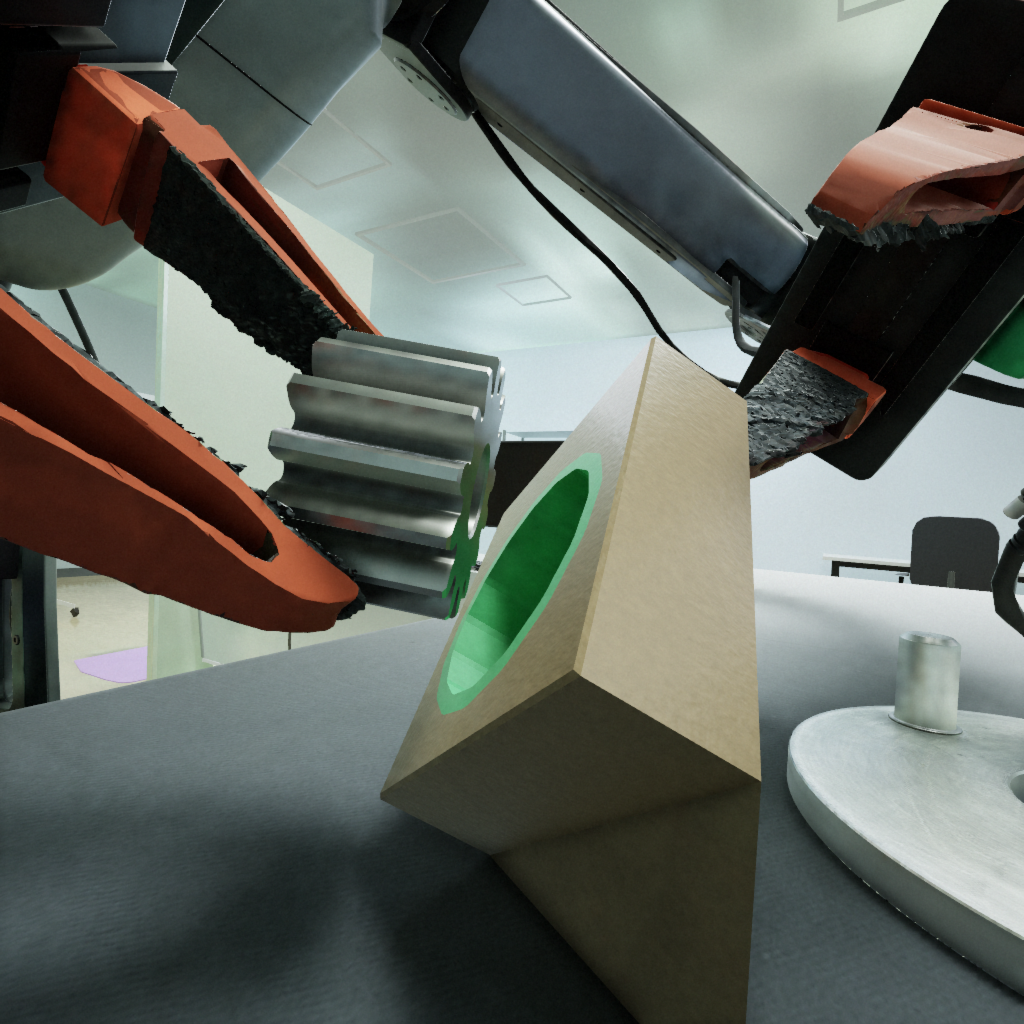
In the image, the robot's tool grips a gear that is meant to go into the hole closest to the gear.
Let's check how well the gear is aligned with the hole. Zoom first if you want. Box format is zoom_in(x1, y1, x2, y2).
zoom_in(230, 360, 820, 950)
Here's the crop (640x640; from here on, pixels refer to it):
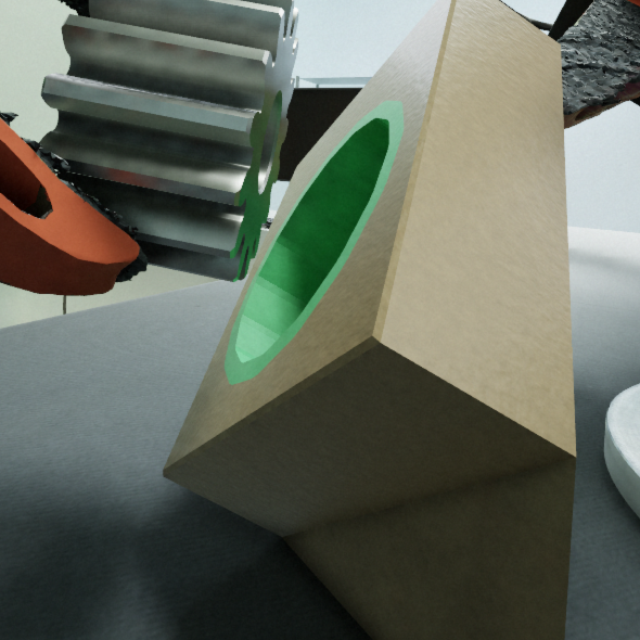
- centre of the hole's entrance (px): (308, 233)
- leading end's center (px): (270, 142)
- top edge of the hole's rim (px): (379, 116)
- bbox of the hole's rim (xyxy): [236, 118, 389, 362]
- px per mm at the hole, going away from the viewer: 1.4
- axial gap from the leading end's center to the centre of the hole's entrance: 13.3 mm
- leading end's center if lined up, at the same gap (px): (237, 190)
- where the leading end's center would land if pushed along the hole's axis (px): (344, 188)
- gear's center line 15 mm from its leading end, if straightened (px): (183, 87)
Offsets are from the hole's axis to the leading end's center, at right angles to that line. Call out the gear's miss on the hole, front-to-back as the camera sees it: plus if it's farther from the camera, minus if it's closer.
-4.8 mm
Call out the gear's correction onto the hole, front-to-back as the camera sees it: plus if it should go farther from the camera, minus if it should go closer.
+4.8 mm
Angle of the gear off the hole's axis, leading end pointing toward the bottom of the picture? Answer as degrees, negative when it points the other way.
-20
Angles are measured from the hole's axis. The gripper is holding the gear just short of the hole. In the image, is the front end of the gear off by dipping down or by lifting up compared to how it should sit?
up
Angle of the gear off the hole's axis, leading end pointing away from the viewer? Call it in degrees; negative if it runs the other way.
-14
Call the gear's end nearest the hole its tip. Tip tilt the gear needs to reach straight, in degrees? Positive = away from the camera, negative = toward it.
+14°
